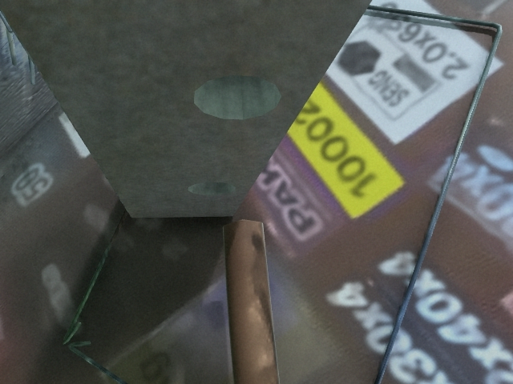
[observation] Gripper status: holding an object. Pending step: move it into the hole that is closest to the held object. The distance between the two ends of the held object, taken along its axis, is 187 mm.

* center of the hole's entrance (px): (211, 189)
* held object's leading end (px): (243, 219)
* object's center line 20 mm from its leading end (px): (246, 277)
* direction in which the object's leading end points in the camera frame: [-0.07, -0.96, 0.27]
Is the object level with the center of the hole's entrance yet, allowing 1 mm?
no
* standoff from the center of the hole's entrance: 9.0 mm
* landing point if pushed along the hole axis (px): (242, 194)
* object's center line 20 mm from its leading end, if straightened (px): (246, 277)
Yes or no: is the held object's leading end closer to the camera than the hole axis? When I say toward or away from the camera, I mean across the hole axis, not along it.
no
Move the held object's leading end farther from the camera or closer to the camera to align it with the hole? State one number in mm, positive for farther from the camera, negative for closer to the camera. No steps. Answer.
-8.5
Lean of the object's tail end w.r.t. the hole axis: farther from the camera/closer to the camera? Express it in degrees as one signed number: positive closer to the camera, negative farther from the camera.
0
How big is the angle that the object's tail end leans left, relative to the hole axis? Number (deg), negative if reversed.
-1
